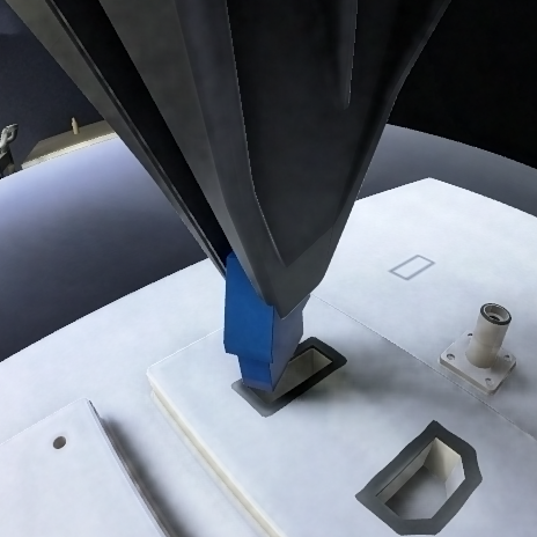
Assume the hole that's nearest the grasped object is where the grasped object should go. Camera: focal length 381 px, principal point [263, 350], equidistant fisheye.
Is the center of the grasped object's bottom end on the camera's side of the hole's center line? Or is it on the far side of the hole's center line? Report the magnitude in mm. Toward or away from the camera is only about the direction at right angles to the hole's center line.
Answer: Far side, 0.1 mm

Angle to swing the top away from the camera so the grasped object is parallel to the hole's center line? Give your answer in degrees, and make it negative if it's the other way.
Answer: 0

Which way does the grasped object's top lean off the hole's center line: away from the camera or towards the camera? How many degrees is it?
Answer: 0°

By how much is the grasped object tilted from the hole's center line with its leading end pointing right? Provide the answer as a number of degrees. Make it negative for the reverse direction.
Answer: 1

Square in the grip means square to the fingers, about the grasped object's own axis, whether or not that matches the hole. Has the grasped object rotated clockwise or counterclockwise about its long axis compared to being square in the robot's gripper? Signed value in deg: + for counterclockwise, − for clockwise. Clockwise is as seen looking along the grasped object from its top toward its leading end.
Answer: 27

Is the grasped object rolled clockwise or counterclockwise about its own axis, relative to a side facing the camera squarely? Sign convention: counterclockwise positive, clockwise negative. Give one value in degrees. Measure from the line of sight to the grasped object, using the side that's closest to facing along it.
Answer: -26

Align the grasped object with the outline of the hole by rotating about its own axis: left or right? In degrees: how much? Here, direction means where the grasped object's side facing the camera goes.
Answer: Left, 29°

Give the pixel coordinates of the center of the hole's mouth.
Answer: [291, 372]

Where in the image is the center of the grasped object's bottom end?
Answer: [275, 357]

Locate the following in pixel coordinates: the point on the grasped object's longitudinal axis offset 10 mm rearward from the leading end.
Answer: [271, 320]

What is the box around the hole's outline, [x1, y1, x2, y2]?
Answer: [245, 344, 335, 405]

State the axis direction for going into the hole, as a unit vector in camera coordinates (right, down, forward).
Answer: [0.08, 0.74, 0.67]

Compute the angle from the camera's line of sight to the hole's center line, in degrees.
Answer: 44°

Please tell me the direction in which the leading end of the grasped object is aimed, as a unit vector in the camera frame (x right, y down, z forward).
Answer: [0.10, 0.73, 0.67]

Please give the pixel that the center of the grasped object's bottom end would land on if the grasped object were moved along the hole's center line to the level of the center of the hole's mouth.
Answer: [276, 373]

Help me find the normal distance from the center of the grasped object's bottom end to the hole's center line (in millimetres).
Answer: 3.3 mm
